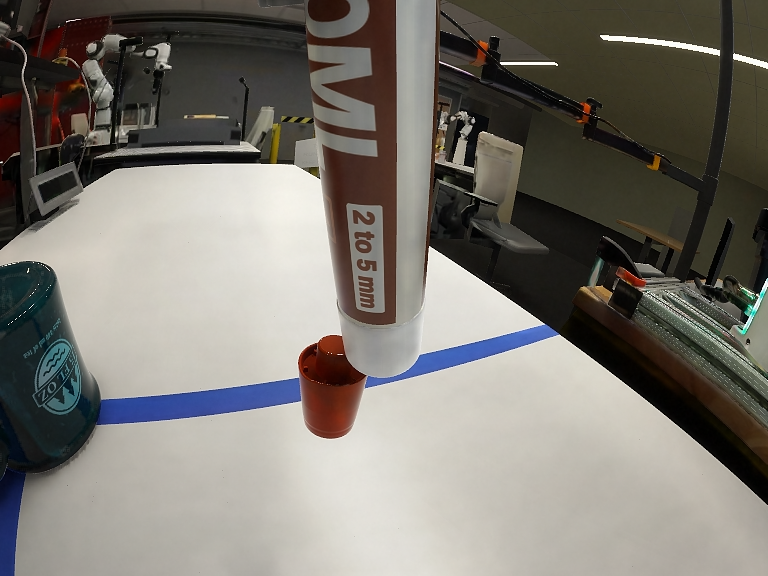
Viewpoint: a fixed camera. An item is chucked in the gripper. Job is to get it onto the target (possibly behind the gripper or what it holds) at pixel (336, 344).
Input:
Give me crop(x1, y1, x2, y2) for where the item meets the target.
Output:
crop(270, 200, 510, 440)
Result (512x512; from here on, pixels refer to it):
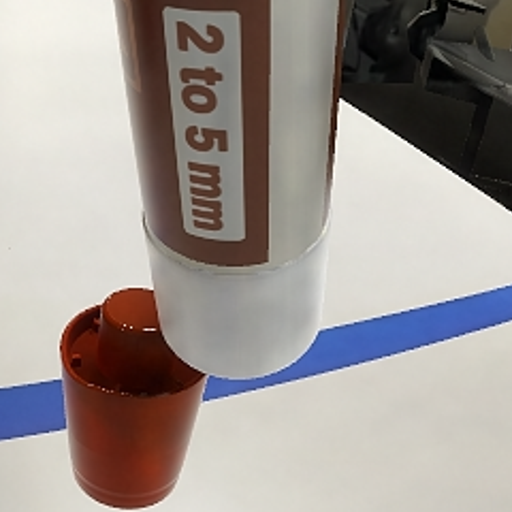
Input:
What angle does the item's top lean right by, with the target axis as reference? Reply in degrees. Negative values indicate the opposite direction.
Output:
-9
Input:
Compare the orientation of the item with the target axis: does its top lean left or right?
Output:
left
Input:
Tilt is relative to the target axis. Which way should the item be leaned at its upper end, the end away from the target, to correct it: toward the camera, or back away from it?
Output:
Back away from it
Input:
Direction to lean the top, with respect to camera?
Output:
Away from the camera.
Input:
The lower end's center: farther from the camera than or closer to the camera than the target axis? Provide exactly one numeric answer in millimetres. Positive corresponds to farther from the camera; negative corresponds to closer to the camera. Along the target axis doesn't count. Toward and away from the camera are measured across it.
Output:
-2.6
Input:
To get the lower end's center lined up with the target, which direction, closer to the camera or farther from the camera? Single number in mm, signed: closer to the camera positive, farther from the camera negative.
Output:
-2.6
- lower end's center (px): (240, 312)
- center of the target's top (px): (141, 308)
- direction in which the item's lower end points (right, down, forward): [0.02, 0.74, 0.67]
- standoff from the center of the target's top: 3.4 mm
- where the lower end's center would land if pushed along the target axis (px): (235, 336)
